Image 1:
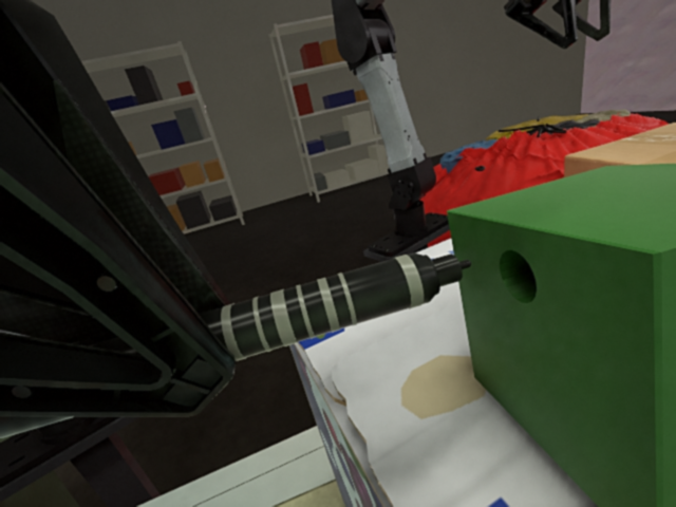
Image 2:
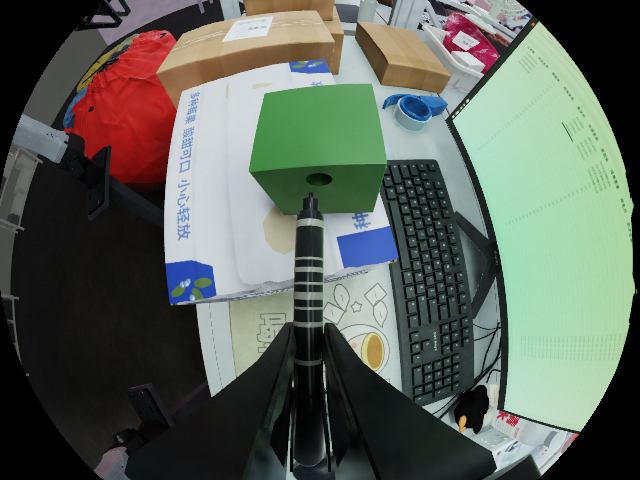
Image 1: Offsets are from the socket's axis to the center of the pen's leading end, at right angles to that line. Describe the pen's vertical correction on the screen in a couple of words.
Move it down
